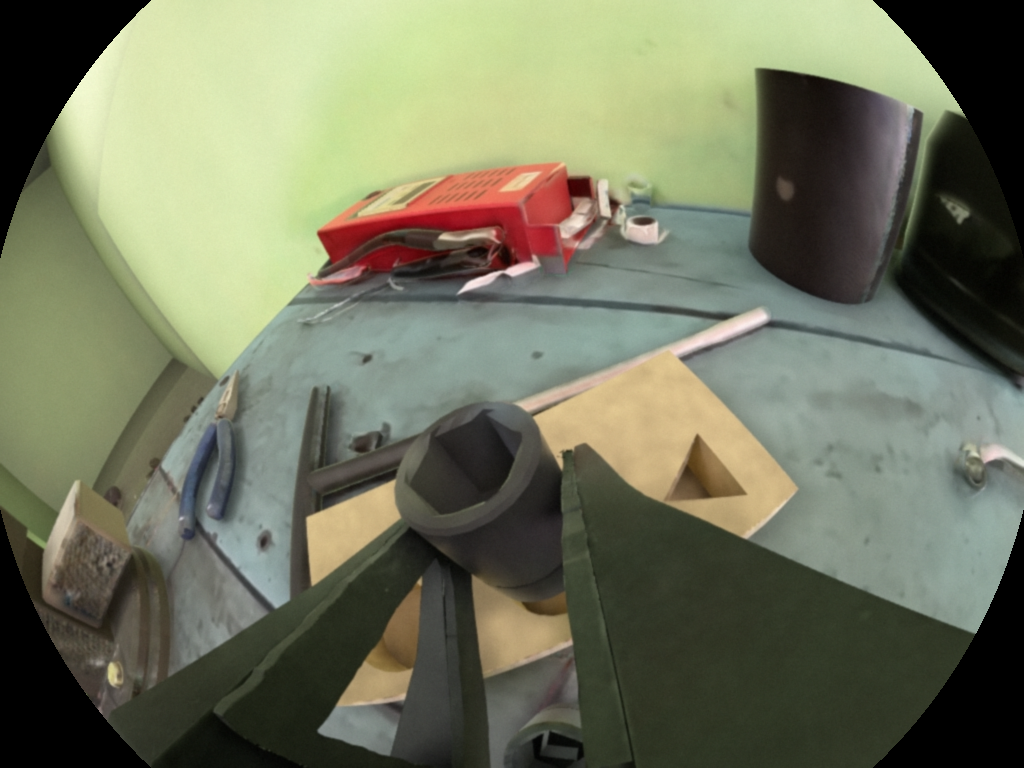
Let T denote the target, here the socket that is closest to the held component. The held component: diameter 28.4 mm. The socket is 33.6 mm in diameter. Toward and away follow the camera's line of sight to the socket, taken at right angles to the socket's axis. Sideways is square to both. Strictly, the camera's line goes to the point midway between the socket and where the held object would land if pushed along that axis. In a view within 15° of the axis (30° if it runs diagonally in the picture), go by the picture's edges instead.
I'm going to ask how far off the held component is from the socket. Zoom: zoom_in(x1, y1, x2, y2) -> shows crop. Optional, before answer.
zoom_in(410, 340, 730, 660)
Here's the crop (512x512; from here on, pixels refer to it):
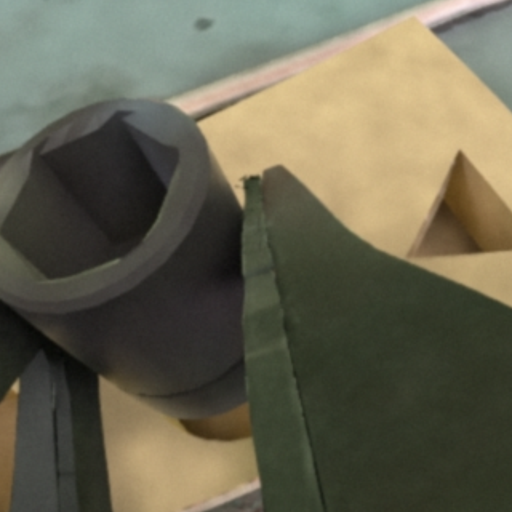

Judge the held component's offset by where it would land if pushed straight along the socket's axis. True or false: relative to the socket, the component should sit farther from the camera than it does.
True

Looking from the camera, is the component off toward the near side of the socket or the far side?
Near side

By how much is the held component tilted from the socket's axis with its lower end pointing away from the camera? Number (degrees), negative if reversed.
-12

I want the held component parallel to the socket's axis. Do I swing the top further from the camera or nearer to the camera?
Nearer
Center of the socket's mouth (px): (226, 354)
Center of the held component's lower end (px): (202, 333)
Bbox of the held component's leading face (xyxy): [118, 254, 294, 421]
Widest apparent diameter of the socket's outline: 180 px
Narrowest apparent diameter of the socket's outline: 166 px
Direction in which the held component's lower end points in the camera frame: [0.39, 0.72, 0.58]
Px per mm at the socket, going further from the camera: 5.0
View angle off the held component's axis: 31 degrees
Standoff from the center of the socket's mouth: 22 mm
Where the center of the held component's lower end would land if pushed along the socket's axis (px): (222, 364)
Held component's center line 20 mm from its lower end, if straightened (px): (174, 290)
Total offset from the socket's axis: 2 mm
